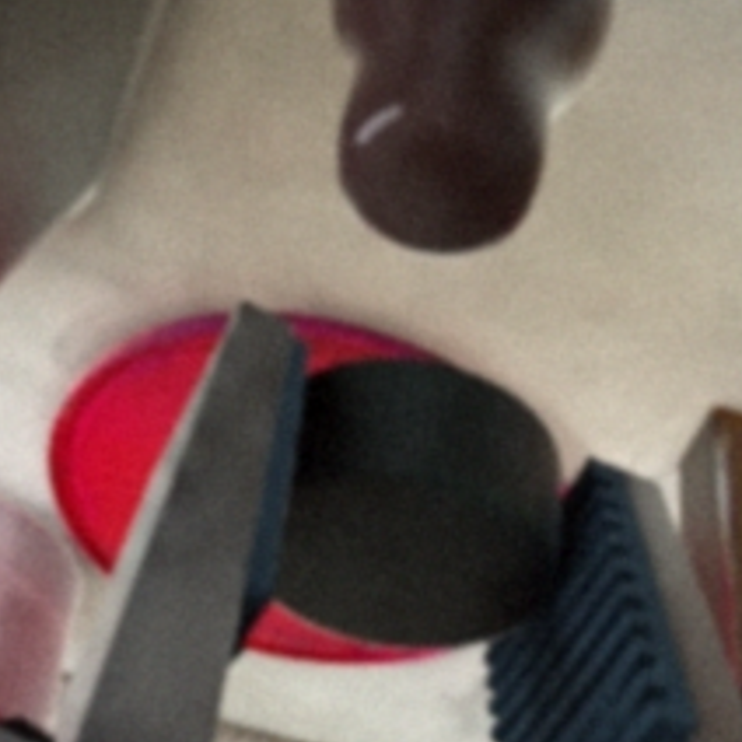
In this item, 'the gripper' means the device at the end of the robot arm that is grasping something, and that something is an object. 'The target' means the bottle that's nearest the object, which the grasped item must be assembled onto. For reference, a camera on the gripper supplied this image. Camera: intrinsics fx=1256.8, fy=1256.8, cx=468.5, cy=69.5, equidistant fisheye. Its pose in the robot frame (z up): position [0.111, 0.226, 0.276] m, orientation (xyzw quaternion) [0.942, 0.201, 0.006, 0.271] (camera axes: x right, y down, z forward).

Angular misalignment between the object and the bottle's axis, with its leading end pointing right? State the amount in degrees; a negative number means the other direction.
0
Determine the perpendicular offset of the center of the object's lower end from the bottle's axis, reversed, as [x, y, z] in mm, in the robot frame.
[-4.7, 6.1, 0.0]
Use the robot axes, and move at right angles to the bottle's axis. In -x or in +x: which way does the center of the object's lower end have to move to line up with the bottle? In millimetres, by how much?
5 mm -x
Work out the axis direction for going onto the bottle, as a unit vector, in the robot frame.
[0.00, 0.00, -1.00]
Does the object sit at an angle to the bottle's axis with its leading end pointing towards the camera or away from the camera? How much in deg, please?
2 deg towards
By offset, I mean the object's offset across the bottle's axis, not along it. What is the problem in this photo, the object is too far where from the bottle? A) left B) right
B
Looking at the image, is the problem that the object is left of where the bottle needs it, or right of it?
It's right of it.
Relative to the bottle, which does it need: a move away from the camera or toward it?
toward
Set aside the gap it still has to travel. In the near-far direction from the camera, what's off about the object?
It's too far from the camera.
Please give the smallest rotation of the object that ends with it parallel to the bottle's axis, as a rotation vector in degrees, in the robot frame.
[-2, 0, 0]
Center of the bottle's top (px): (433, 192)
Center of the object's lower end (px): (412, 457)
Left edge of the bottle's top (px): (348, 176)
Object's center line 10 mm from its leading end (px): (399, 532)
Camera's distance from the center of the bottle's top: 15.6 cm
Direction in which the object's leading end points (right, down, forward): [0.10, -0.54, 0.84]
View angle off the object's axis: 51 deg
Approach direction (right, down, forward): [0.10, -0.51, 0.85]
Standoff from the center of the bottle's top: 37 mm
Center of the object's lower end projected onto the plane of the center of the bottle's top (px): (450, 240)
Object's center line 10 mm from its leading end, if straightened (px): (399, 531)
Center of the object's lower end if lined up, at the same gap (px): (390, 407)
